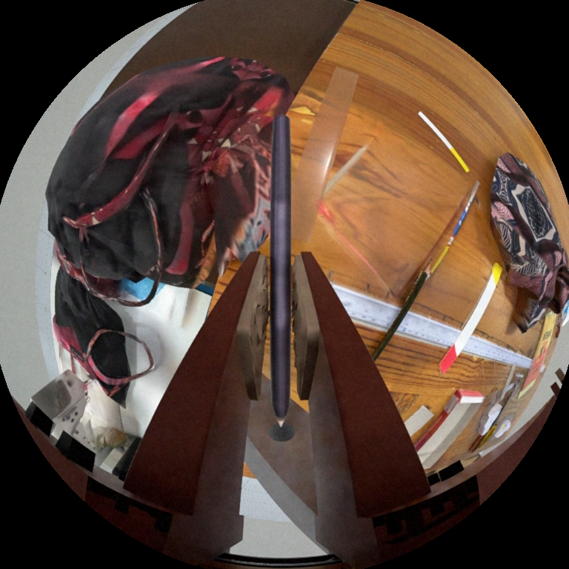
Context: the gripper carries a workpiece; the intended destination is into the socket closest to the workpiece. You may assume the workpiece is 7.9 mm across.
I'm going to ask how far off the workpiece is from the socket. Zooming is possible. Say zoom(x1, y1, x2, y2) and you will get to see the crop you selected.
zoom(230, 360, 330, 460)
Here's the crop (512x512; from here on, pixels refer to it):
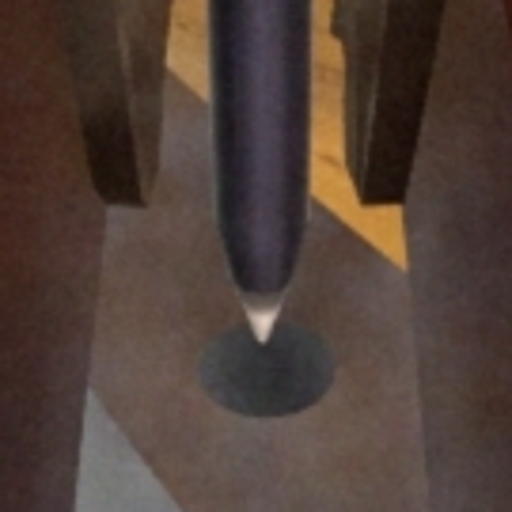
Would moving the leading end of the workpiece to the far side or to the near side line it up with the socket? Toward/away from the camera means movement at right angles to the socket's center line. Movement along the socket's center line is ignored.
near side
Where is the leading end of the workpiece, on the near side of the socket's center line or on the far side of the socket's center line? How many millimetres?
far side, 2.8 mm
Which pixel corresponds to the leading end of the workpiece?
[262, 339]
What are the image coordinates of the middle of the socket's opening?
[266, 367]
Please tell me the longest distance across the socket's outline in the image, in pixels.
141 px
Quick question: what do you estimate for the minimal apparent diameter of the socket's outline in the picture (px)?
98 px
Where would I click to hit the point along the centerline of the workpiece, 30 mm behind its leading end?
[260, 81]
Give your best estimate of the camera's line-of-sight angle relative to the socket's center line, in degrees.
40°
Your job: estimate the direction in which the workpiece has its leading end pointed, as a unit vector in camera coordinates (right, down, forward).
[0.00, 0.99, 0.13]
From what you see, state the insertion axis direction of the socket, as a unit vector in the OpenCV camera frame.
[0.01, 0.99, 0.15]
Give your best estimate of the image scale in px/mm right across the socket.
11.3
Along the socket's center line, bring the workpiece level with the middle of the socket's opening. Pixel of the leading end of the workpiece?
[262, 345]
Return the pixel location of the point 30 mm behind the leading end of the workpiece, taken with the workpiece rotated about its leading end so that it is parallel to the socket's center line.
[255, 83]
